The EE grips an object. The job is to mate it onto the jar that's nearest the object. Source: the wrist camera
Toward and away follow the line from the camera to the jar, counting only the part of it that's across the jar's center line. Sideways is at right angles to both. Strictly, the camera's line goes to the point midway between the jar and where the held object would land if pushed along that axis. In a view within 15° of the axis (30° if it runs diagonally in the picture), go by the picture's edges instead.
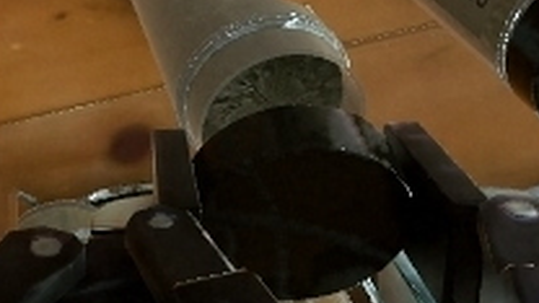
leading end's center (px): (288, 186)
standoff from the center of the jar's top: 18.8 mm
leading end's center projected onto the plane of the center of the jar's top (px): (260, 133)

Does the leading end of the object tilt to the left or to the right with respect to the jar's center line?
right

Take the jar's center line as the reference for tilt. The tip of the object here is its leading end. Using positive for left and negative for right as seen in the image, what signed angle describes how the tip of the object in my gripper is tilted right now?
-10°
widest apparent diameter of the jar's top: 177 px
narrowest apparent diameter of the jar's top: 134 px
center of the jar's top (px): (282, 125)

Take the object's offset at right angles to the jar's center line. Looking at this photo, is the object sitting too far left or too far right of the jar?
It's sitting too far left.
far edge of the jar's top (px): (313, 181)
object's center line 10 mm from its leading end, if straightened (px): (306, 218)
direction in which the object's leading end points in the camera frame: [0.01, -0.59, 0.81]
